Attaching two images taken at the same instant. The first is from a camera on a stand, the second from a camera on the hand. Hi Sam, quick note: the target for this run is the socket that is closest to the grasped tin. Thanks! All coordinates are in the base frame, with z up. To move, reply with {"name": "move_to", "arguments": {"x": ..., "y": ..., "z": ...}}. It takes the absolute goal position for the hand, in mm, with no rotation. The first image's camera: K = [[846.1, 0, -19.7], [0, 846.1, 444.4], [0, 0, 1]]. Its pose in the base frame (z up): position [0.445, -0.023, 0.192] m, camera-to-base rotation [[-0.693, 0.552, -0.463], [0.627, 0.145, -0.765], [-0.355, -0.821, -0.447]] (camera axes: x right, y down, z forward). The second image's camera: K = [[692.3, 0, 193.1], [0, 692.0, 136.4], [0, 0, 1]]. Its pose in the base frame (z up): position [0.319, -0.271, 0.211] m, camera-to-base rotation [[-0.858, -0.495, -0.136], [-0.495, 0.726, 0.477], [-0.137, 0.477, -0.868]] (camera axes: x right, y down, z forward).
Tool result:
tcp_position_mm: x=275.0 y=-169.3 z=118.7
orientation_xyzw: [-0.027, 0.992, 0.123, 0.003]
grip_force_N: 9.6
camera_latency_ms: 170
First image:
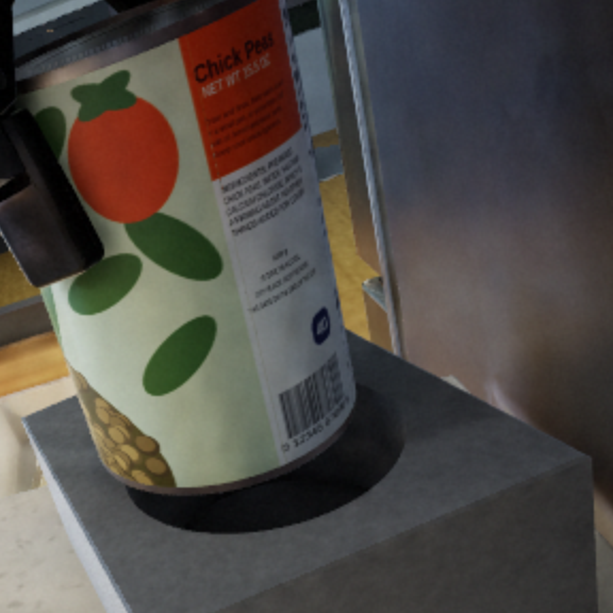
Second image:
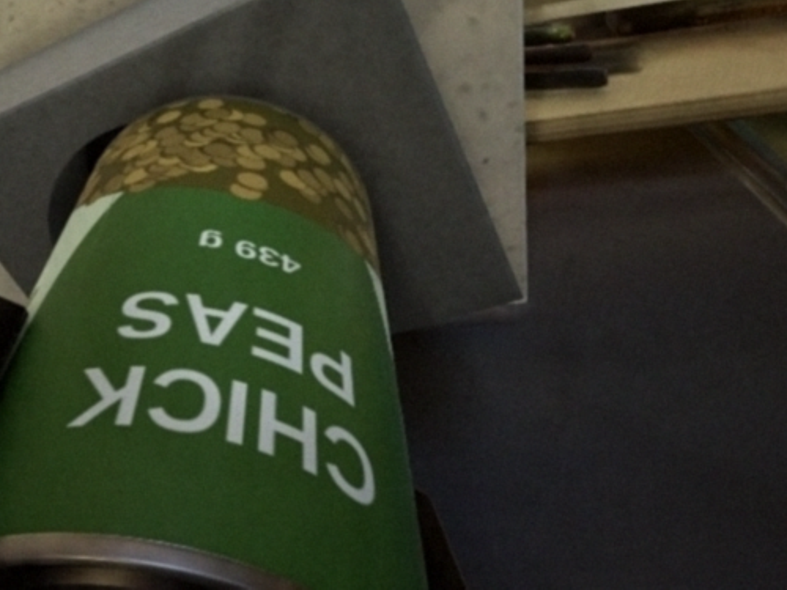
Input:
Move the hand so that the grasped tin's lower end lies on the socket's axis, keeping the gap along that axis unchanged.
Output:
{"name": "move_to", "arguments": {"x": 281.3, "y": -154.2, "z": 118.7}}
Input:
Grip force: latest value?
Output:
9.6 N
